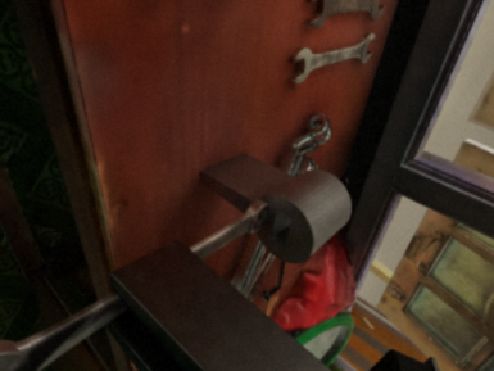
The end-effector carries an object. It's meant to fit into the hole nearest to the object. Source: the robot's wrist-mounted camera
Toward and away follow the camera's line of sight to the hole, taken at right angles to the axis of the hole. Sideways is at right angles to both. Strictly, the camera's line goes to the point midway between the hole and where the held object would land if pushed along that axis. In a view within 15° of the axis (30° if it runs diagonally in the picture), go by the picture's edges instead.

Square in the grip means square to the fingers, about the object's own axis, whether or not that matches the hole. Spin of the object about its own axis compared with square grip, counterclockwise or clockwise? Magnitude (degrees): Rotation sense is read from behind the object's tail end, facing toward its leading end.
8° counterclockwise
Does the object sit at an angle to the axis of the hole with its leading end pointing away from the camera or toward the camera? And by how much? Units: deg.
13° away
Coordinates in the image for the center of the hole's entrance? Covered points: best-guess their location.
(280, 229)
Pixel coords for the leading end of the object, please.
(264, 211)
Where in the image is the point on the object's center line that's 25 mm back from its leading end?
(240, 226)
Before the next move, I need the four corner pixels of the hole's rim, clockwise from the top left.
(276, 209), (291, 218), (284, 249), (270, 239)
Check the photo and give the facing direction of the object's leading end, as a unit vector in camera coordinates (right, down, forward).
[0.51, -0.21, 0.83]
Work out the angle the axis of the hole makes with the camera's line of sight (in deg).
48
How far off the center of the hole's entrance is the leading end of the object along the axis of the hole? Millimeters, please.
1.9 mm
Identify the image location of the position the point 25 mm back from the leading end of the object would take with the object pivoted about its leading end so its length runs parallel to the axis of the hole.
(234, 229)
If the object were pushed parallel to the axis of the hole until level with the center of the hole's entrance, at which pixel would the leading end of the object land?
(266, 210)
